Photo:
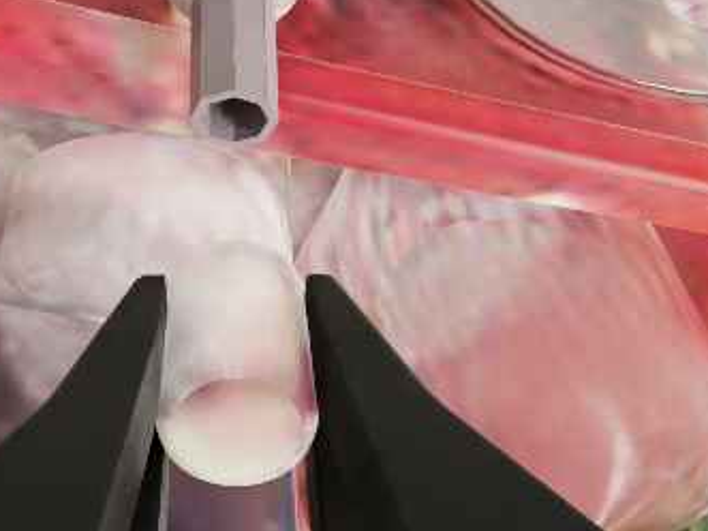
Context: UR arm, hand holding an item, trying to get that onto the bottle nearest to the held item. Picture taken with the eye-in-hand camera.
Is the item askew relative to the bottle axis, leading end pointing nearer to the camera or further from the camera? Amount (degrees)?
further, 28 degrees
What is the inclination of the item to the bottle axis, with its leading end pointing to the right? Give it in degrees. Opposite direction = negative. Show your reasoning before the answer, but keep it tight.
Leading end at x=238, y=295
20 mm back along its center line: x=237, y=394
If it were straight, that would be at x=239, y=447
The difference has a component of 2.2 px to the left
At about 9.04 px/mm, that's 2.2 / 9.04 = 0.2 mm
Its tail end leans asin(0.2 / 20) = 1° that way, so its leading end points to the right
Answer: 1
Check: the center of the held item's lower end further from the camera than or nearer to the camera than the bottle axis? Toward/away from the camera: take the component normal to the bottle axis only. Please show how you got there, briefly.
Leading end at x=238, y=295, bottle at x=234, y=120
Gap along the axis ≈ 31.9 mm
Pushed straight on, it lands at x=235, y=96
Its miss has a component of 23.9 px nearer to the camera
Scale that way ≈ 4.73 px/mm
Offset = 23.9 / 4.73 = 5.1 mm
Answer: nearer
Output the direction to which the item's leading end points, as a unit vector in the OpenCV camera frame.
[-0.03, -0.56, 0.83]
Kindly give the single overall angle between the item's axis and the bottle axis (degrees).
28 degrees
